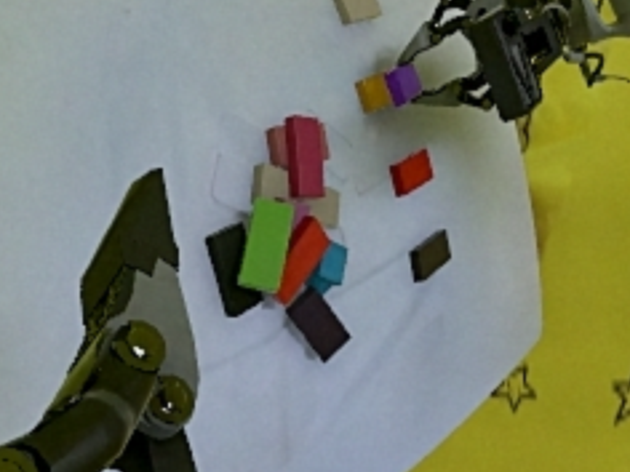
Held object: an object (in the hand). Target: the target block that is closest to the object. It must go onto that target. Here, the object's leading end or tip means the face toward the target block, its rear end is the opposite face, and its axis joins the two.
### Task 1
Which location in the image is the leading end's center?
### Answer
(398, 85)
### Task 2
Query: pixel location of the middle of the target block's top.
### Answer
(392, 85)
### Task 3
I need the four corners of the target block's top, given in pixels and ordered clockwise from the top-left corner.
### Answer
(362, 78), (408, 61), (418, 91), (373, 111)
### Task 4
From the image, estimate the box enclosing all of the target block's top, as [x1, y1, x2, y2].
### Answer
[362, 61, 418, 111]
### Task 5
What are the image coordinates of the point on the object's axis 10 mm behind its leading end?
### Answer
(407, 81)
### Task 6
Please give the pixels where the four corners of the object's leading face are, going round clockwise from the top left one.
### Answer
(382, 75), (400, 63), (412, 94), (395, 108)
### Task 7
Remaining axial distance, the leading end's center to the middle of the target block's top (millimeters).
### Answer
Hard to tell at this size: probably 0 to 34 mm. A closer look would help.
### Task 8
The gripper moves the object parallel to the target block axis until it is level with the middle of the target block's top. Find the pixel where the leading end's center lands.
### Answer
(383, 91)
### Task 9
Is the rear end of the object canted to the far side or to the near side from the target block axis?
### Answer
far side
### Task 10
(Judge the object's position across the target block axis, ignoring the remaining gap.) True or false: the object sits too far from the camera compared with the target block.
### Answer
False
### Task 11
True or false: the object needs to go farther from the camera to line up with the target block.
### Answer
True
